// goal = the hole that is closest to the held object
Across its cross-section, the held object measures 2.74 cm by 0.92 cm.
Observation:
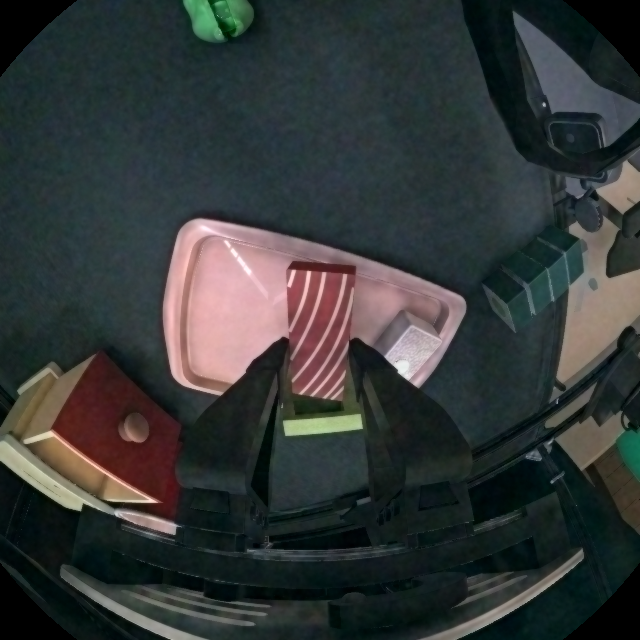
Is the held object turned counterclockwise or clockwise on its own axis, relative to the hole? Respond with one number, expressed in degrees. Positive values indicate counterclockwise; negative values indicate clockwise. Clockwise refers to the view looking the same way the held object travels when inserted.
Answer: -16
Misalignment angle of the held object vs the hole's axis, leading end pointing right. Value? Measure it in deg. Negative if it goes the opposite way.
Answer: -1
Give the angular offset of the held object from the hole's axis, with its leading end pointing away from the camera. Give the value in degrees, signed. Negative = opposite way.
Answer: 0
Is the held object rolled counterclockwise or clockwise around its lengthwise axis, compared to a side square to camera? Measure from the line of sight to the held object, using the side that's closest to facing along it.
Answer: clockwise
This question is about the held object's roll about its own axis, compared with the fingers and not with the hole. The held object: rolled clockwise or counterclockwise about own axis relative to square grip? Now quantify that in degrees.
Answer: clockwise, 11°
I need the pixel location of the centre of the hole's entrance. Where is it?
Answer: [318, 405]
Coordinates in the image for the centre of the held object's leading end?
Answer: [318, 391]
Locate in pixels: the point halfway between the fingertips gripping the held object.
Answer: [318, 341]
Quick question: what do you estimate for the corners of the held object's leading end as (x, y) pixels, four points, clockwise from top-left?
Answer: [296, 382], [344, 388], [342, 401], [292, 393]
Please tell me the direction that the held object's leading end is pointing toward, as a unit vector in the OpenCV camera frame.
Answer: [-0.02, 0.83, 0.56]
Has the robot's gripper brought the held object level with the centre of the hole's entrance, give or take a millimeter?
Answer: no
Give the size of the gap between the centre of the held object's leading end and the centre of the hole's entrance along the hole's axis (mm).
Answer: 11.9 mm
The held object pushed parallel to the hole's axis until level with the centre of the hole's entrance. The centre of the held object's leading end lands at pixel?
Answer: [318, 404]
